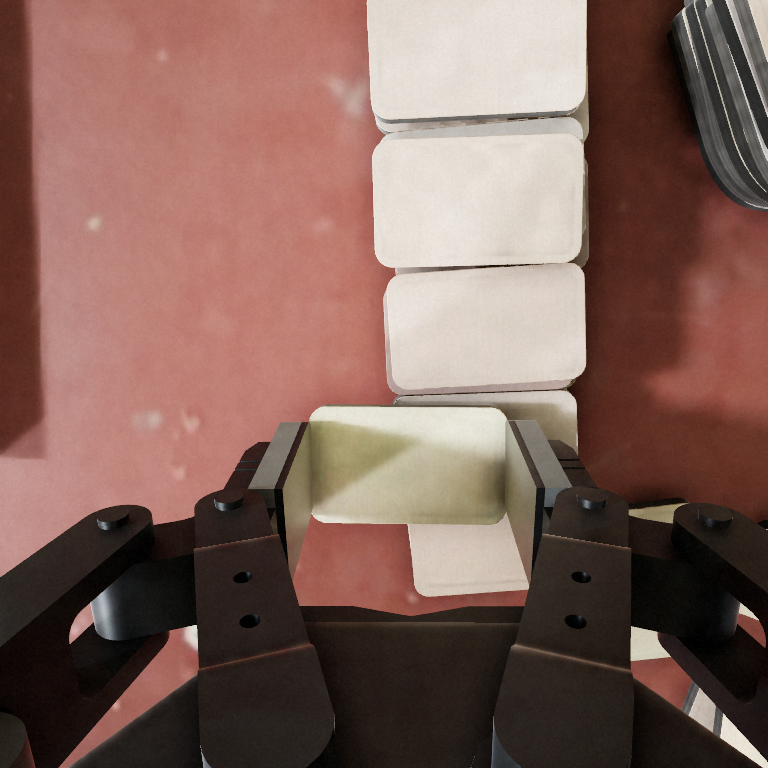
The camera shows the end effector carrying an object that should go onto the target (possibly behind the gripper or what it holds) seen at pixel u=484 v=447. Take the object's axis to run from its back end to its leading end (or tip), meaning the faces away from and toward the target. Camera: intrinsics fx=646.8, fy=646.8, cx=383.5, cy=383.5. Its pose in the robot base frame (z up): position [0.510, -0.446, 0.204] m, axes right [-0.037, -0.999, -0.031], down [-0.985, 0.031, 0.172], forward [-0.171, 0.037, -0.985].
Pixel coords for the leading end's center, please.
[407, 461]
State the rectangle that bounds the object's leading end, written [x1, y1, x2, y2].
[311, 404, 505, 519]
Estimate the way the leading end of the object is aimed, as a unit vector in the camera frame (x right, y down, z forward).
[0.03, -0.09, 1.00]
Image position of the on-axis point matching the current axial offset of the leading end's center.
[488, 456]
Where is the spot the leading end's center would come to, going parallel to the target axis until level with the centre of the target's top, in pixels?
[407, 452]
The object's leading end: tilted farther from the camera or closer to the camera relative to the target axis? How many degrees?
Farther, 5°
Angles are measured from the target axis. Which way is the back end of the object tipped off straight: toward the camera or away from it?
The back end is tipped toward the camera.
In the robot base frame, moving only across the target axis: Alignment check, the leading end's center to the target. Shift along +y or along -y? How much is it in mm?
-y, 19.9 mm
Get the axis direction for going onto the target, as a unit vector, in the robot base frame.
[0.00, 0.00, -1.00]
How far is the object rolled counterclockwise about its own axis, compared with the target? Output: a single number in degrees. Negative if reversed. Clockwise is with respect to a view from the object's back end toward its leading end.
-3
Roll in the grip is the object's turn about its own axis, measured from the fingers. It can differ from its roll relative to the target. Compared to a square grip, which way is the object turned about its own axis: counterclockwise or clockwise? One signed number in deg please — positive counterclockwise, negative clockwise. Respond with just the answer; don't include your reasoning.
-1
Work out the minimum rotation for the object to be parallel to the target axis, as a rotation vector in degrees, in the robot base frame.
[0, -5, 0]
